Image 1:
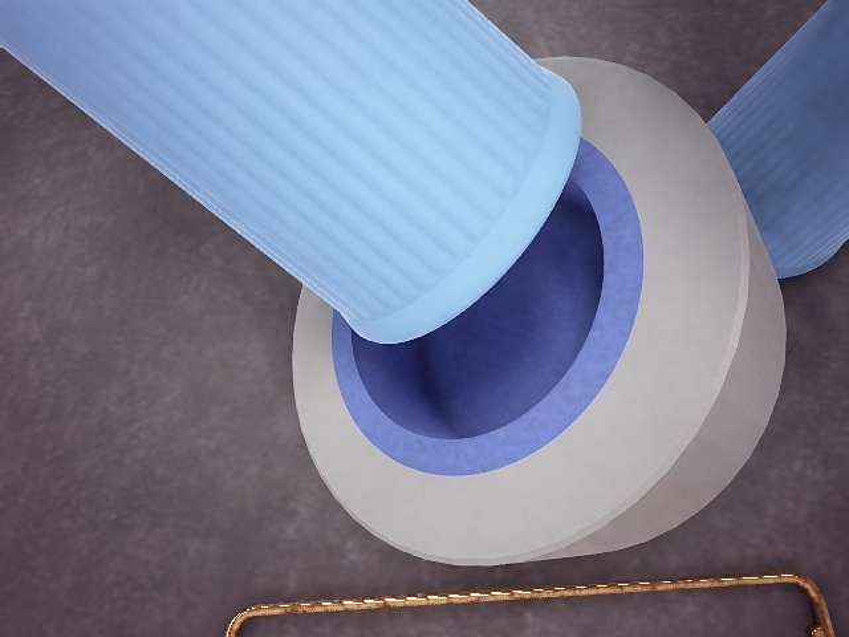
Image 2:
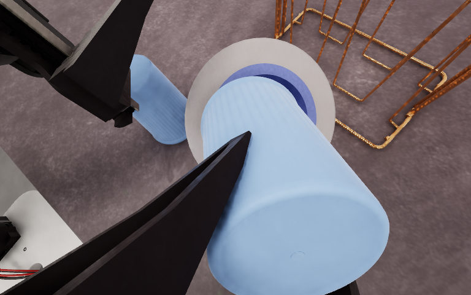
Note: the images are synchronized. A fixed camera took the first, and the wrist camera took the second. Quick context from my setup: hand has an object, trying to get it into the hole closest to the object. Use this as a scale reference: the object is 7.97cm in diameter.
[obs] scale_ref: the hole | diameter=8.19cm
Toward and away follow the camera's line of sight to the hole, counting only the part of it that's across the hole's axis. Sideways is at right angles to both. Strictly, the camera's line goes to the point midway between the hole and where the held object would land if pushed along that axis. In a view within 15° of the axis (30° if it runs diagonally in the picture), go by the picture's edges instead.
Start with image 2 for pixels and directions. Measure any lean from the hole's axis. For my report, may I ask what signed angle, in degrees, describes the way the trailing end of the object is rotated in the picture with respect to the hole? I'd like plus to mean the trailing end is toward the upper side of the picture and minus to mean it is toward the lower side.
-18°
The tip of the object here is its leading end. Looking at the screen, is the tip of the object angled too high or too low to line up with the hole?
Too high
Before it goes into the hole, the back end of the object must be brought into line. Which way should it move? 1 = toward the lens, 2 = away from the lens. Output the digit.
2
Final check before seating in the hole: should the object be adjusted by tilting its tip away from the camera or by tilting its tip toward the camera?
It should be adjusted by tilting its tip 2° toward the camera.
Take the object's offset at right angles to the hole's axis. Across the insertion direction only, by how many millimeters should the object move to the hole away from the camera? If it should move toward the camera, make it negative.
+16 mm
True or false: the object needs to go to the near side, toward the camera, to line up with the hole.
False
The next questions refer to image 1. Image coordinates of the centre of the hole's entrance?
[457, 287]
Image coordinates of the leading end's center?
[448, 207]
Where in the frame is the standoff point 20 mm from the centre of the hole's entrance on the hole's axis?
[411, 262]
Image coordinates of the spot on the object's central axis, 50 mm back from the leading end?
[284, 69]
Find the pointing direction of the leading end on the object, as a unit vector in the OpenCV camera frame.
[0.71, 0.48, 0.51]
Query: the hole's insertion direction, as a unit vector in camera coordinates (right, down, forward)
[0.61, 0.27, 0.74]
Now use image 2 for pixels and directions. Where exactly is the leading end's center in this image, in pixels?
[251, 128]
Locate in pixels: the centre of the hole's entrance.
[265, 122]
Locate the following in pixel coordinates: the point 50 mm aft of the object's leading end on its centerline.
[263, 161]
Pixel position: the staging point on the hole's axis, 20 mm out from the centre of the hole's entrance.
[273, 123]
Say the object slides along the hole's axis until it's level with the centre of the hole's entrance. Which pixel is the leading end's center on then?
[247, 127]
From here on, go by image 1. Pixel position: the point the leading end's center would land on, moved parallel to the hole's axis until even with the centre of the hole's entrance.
[479, 229]
